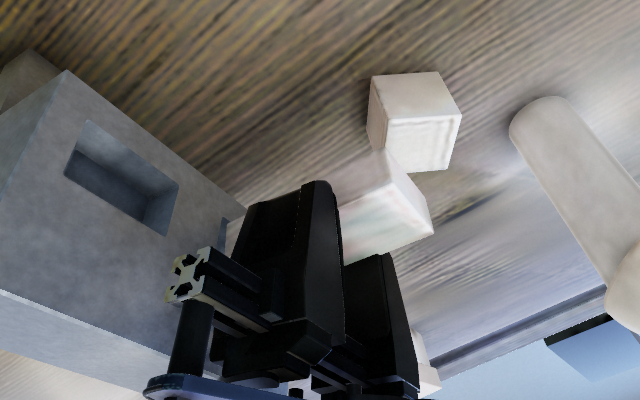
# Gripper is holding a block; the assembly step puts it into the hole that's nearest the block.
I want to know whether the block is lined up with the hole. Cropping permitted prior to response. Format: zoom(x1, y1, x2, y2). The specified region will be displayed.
zoom(140, 30, 510, 400)
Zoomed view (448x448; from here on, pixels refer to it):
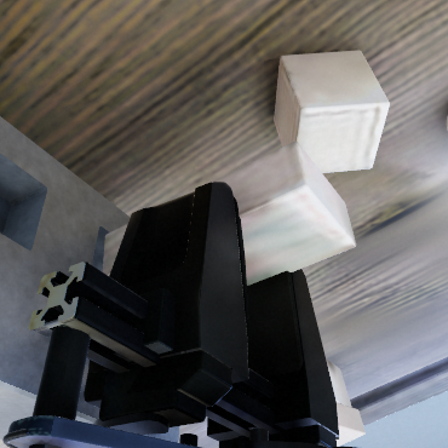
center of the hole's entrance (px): (133, 281)
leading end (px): (136, 279)
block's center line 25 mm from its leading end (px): (210, 247)
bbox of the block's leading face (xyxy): [100, 234, 167, 322]
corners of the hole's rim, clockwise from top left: (99, 225), (170, 276), (165, 333), (88, 286)
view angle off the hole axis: 53 degrees
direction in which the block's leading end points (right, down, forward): [-0.84, 0.39, 0.38]
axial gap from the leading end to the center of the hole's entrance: 1.3 mm
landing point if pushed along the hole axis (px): (133, 280)
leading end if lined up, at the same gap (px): (137, 279)
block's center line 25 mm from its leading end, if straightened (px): (210, 257)
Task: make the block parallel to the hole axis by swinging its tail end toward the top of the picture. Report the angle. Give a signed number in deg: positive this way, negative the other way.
-6
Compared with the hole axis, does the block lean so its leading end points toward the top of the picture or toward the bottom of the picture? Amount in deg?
6 degrees down
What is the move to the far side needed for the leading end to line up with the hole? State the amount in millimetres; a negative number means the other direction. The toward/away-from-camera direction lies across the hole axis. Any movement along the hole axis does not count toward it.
0.1
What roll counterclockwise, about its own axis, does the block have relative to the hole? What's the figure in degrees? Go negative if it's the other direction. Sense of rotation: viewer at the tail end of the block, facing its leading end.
0
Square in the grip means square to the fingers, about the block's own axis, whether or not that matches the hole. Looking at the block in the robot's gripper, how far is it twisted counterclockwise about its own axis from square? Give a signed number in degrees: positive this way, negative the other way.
1
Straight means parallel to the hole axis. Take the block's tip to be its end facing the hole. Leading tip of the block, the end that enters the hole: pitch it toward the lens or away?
Away
